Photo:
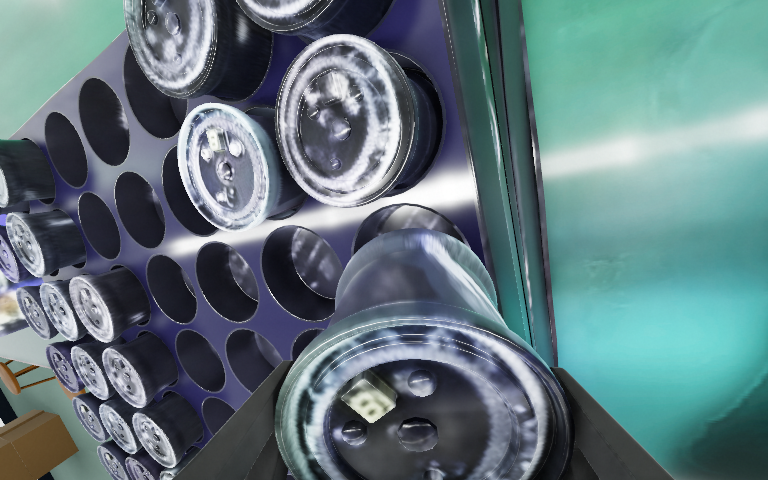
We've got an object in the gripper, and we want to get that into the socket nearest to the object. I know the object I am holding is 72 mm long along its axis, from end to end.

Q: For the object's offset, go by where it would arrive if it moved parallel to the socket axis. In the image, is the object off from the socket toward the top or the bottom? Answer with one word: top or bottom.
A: bottom

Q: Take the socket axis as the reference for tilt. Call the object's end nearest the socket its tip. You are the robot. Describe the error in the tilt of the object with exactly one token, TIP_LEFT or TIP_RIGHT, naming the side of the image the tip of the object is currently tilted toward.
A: TIP_LEFT

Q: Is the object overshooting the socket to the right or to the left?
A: right

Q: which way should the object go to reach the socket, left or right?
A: left

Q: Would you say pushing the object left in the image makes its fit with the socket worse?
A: No
